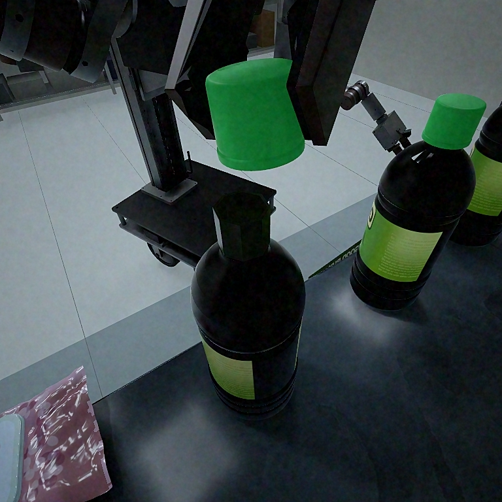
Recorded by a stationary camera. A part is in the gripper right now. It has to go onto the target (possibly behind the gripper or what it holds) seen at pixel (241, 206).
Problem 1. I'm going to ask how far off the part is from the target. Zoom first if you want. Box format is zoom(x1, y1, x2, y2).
zoom(110, 20, 380, 290)
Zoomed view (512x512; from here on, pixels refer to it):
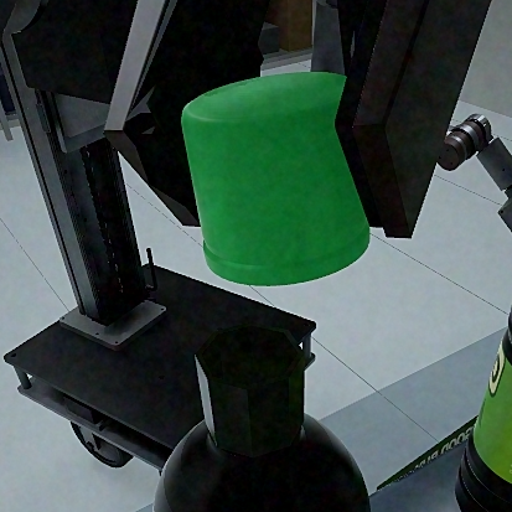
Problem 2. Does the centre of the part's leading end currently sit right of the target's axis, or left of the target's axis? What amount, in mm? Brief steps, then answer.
Bottom at (286, 246), target at (249, 353)
Gap along the axis ≈ 28.9 mm
Pushed straight on, it lands at (288, 368)
Its miss has a component of 38.3 px right
Scale that way ≈ 4.48 px/mm
Offset = 38.3 / 4.48 = 8.5 mm
Answer: right, 8.5 mm
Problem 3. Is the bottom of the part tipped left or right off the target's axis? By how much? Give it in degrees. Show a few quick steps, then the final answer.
Bottom at (286, 246)
20 mm back along its center line: (272, 128)
If it were straight, that would be at (284, 130)
The difference has a component of 11.8 px left
At about 6.23 px/mm, that's 11.8 / 6.23 = 1.9 mm
Its rear end leans asin(1.9 / 20) = 5° that way, so its bottom points right
Answer: right, 5°
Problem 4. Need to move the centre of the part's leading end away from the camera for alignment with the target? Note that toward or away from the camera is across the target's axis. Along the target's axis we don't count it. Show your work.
Bottom at (286, 246), target at (249, 353)
Gap along the axis ≈ 28.9 mm
Pushed straight on, it lands at (288, 368)
Its miss has a component of 16.9 px toward the camera
Scale that way ≈ 2.82 px/mm
Offset = 16.9 / 2.82 = 6.0 mm
Answer: yes
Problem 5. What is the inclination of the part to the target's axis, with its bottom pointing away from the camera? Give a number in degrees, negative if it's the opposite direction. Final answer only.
-4
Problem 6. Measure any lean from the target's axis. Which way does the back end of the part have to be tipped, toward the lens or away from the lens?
Toward the lens
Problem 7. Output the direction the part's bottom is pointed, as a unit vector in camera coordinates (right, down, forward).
[0.13, 0.73, 0.67]
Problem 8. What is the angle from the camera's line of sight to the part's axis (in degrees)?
66°
